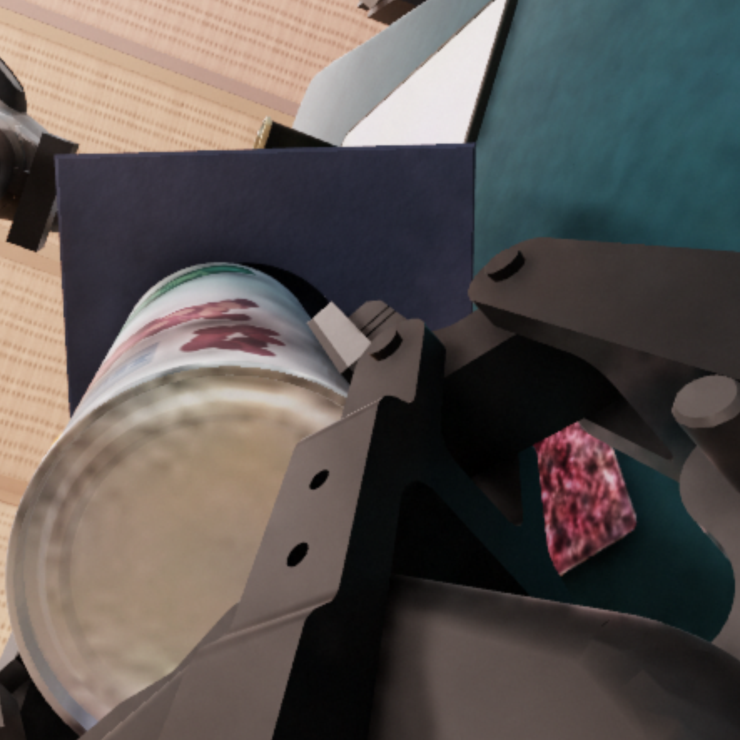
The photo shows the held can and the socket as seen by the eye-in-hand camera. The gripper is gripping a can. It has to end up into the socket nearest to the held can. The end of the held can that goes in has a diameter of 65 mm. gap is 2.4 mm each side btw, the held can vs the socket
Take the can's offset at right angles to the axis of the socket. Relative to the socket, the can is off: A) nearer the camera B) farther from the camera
A
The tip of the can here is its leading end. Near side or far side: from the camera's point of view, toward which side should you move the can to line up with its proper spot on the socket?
Far side
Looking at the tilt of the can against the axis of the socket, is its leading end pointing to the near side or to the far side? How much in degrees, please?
2° to the far side
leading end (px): [218, 362]
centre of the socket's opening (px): [245, 368]
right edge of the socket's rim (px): [351, 357]
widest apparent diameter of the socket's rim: 213 px
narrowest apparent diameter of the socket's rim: 205 px
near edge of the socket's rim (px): [234, 263]
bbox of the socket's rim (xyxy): [138, 263, 351, 469]
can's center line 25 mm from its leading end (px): [219, 387]
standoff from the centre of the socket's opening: 2.2 mm
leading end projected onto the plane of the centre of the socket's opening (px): [218, 360]
